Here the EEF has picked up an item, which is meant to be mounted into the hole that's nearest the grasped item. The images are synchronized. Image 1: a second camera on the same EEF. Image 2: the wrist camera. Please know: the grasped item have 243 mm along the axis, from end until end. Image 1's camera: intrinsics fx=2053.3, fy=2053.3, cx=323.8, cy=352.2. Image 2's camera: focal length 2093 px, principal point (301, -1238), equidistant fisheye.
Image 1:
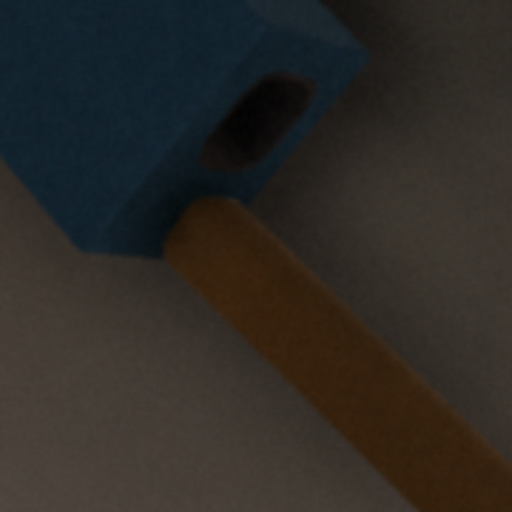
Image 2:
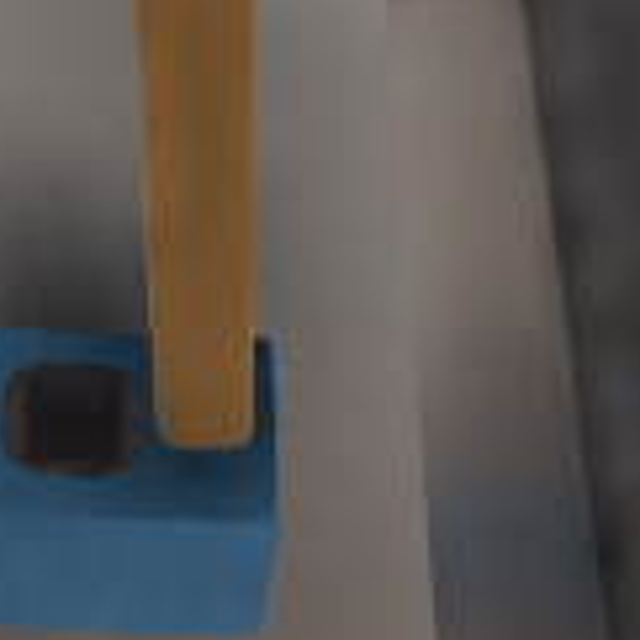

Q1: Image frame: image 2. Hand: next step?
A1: Tilt the item's tail end 3.6 deg to the right, pivoting on its leading end. Shift the item 10 mm to the left. Then guide it straight in.
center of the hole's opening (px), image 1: (258, 123)
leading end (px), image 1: (194, 223)
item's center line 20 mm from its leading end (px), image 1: (362, 387)
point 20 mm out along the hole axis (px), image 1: (417, 297)
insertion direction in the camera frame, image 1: [-0.62, -0.71, 0.34]
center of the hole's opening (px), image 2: (72, 419)
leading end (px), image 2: (205, 417)
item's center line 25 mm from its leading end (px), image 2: (200, 243)
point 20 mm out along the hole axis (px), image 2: (74, 293)
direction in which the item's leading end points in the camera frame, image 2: [-0.02, 0.96, 0.26]
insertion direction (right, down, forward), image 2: [-0.08, 0.95, 0.29]
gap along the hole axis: 1 mm
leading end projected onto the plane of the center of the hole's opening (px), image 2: (204, 424)
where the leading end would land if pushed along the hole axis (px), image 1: (184, 212)
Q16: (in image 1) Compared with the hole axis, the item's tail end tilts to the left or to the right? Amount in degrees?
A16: right, 4.0 deg
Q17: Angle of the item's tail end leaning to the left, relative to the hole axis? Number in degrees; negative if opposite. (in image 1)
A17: -4.0
